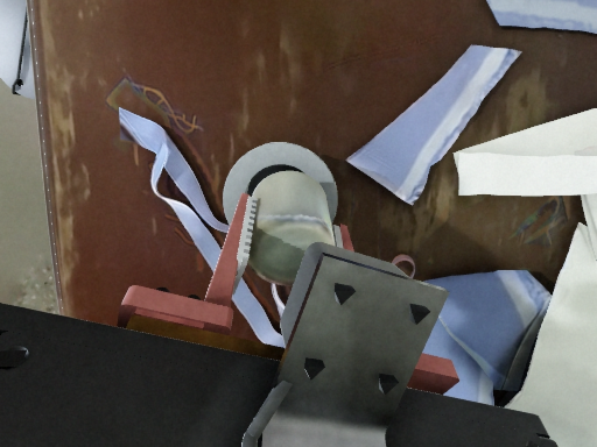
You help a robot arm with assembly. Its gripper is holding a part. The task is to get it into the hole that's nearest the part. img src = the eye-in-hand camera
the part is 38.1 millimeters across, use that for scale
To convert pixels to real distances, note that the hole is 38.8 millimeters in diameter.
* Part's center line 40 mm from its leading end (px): [289, 252]
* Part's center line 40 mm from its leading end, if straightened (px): [292, 220]
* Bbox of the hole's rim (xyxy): [244, 164, 317, 236]
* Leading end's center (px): [289, 203]
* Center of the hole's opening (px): [280, 201]
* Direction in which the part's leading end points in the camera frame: [-0.03, -0.56, 0.83]
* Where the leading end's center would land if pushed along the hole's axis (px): [288, 201]
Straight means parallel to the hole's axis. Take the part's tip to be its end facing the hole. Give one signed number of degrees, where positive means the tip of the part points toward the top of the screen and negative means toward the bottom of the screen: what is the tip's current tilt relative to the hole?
21
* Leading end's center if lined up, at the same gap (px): [281, 203]
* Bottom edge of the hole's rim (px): [281, 236]
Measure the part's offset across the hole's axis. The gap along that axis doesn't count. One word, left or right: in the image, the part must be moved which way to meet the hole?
left
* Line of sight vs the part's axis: 31 degrees
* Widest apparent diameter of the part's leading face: 75 px
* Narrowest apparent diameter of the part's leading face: 64 px
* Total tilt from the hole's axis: 21 degrees
